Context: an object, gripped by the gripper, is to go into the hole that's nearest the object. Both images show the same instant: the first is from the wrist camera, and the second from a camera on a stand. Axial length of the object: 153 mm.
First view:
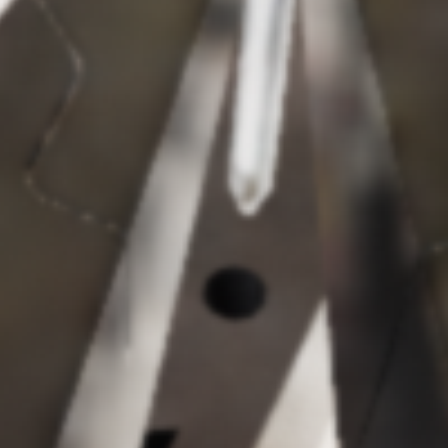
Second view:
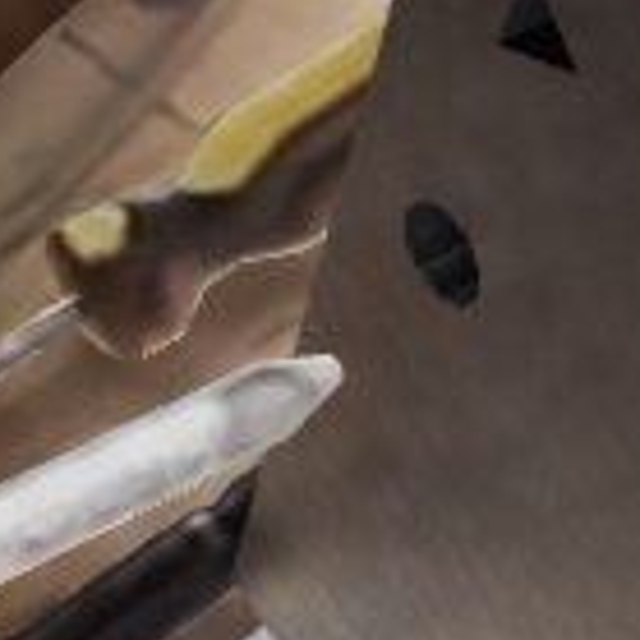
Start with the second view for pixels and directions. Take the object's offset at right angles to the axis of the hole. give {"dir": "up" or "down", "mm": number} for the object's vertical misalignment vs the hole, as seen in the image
{"dir": "down", "mm": 2.8}
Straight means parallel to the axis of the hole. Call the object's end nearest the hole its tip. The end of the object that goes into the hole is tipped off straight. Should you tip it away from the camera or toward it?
toward
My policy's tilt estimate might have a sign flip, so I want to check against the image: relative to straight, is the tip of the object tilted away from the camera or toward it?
The tip is tilted away from the camera.
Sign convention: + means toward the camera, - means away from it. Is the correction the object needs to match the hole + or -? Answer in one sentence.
The correction is +.
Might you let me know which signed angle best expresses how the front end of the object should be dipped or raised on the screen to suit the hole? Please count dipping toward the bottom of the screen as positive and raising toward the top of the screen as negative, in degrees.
-3°
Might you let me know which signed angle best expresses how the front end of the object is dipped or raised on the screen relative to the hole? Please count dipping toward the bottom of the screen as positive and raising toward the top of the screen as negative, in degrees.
+3°
